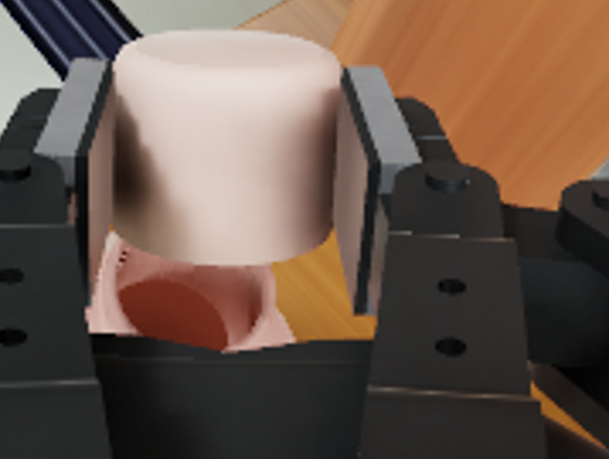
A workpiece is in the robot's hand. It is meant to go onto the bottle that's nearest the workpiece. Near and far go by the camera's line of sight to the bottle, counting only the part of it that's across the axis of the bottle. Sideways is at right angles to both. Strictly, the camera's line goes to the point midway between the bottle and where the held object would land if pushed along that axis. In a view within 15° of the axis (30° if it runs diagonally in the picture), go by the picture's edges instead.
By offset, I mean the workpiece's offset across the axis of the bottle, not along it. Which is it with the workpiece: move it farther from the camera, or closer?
Move it closer to the camera, 1 mm.
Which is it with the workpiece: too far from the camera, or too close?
Too far from the camera, 1 mm.
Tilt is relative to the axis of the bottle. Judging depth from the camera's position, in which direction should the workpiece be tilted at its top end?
Toward the camera's position
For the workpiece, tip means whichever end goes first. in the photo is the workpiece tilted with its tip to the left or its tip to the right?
right
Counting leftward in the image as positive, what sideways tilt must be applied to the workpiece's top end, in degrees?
-23°
